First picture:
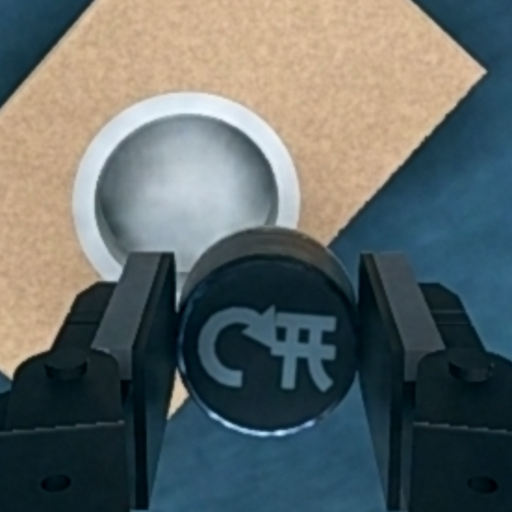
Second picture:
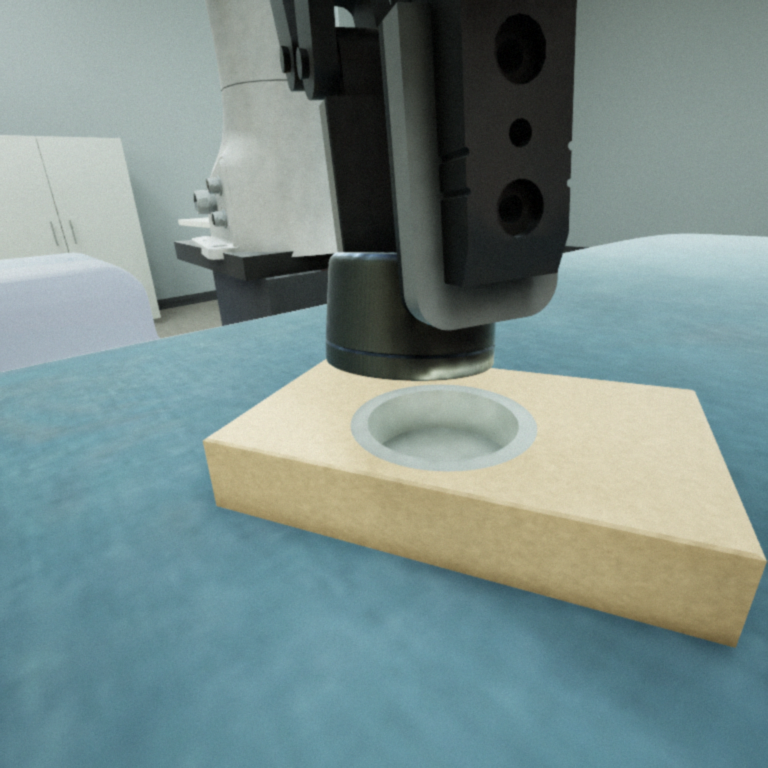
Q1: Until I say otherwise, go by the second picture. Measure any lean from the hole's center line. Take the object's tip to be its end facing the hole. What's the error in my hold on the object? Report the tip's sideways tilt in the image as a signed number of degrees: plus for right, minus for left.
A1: -2°

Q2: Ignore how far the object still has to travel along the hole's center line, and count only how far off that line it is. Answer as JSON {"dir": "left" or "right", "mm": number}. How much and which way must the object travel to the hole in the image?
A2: {"dir": "right", "mm": 6.8}

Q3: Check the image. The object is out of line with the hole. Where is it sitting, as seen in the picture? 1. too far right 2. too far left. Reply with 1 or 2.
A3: 2

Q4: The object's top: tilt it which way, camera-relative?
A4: Toward the camera.

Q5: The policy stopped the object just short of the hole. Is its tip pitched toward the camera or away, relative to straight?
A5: Its tip is pitched toward the camera.

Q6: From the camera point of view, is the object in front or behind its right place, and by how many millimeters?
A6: In front, 17.7 mm

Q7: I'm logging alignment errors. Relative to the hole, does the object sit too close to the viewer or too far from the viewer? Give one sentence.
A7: It sits too close to the viewer.

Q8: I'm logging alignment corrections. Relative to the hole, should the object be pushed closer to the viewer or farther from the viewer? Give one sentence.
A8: It should be pushed farther from the viewer.
